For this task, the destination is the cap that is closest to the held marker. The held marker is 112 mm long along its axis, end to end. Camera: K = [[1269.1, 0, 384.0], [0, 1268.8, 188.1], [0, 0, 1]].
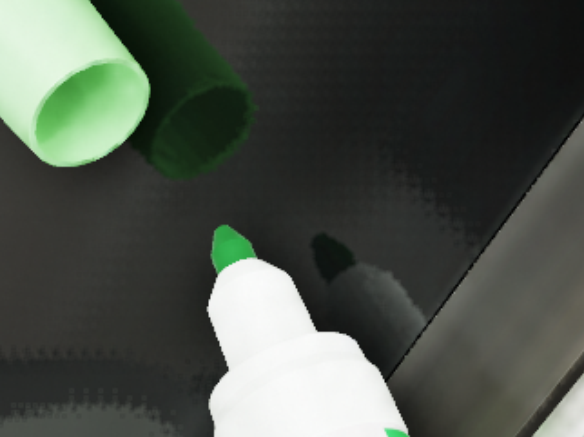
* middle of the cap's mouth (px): (91, 113)
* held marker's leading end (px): (221, 229)
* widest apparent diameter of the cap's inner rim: 124 px
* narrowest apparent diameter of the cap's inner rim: 81 px
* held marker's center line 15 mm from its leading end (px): (270, 344)
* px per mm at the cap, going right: 8.7
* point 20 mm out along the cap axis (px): (184, 222)
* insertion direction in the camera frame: [-0.62, -0.61, 0.49]
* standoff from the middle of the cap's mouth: 2.4 cm
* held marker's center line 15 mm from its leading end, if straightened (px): (304, 323)
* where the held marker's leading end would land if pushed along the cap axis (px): (107, 99)
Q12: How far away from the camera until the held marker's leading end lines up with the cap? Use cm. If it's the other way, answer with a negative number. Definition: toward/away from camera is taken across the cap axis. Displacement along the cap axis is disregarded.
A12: 0.0
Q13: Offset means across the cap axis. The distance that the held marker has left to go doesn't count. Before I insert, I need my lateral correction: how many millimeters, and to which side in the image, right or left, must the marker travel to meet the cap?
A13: 2 mm, left
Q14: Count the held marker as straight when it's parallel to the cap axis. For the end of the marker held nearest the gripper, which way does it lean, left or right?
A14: left
